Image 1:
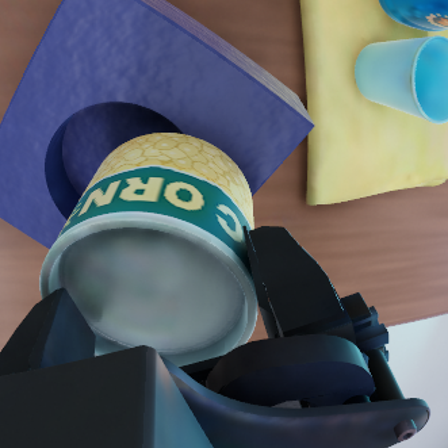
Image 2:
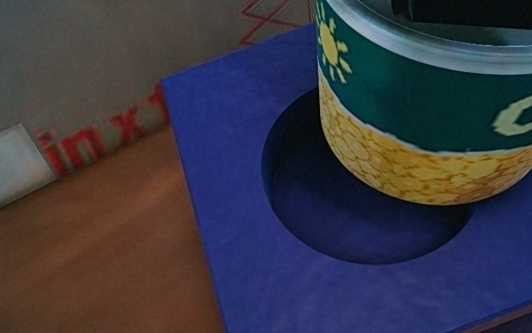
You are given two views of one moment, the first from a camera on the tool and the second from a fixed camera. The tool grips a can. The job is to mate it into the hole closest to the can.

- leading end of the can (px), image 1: [170, 207]
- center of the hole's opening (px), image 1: [120, 180]
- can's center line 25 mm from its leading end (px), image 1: [161, 245]
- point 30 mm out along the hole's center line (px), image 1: [100, 218]
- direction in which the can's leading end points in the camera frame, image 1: [0.16, -0.54, 0.83]
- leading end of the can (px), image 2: [427, 108]
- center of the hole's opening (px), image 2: [366, 158]
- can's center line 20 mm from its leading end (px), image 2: [441, 63]
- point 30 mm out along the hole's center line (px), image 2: [371, 96]
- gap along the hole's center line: 6 mm
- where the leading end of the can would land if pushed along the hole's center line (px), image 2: [424, 120]
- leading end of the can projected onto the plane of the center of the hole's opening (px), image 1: [172, 200]

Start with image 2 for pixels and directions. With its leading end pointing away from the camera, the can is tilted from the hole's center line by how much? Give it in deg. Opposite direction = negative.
0

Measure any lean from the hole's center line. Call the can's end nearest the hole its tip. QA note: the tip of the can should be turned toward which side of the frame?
Right

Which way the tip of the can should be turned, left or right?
It should be turned to the right.

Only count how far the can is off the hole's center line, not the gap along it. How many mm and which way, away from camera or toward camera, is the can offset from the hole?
17 mm away from the camera.

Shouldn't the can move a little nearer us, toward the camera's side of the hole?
Yes
